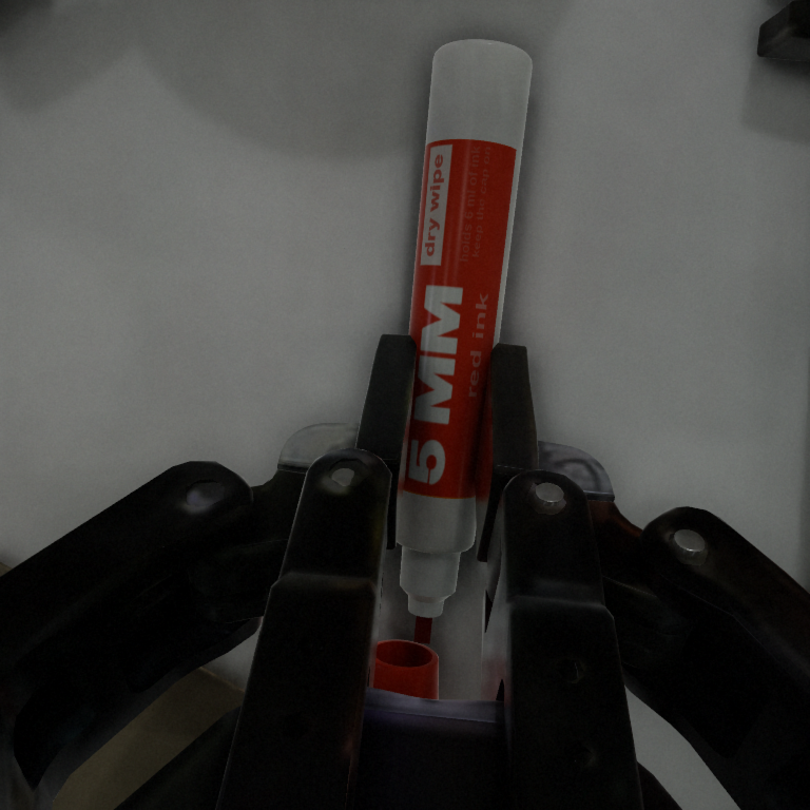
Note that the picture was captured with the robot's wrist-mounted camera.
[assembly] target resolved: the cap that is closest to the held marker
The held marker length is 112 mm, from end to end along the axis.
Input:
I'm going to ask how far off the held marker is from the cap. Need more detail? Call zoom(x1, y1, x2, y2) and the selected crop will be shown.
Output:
zoom(290, 470, 560, 740)
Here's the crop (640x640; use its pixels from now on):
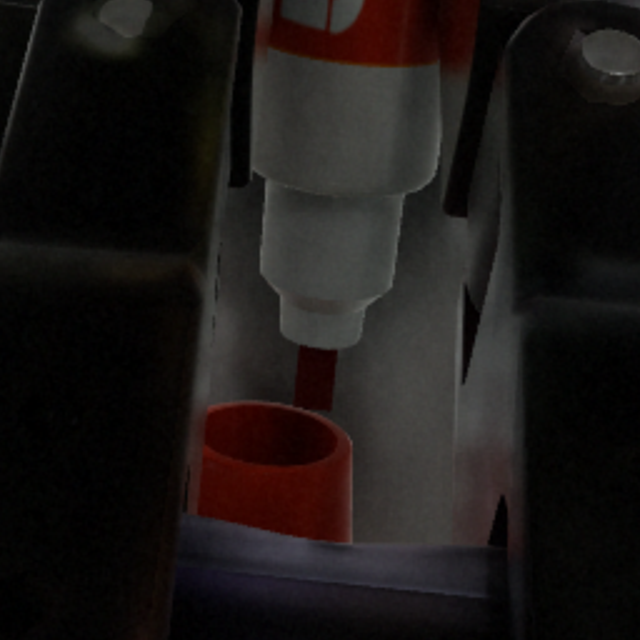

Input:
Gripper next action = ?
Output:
Move the held marker 0.36 cm to the left and 0.18 cm further from the camera. Then push it straight in.

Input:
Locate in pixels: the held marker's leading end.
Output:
(312,401)

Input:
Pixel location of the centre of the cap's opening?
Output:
(266,435)

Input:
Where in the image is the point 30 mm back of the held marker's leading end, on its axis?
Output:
(349,53)

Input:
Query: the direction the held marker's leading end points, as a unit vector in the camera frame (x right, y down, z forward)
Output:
[-0.10, 0.99, 0.11]

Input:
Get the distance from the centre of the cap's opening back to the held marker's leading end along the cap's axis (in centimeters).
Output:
0.41 cm

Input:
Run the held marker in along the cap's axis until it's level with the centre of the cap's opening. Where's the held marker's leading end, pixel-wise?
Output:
(307,448)
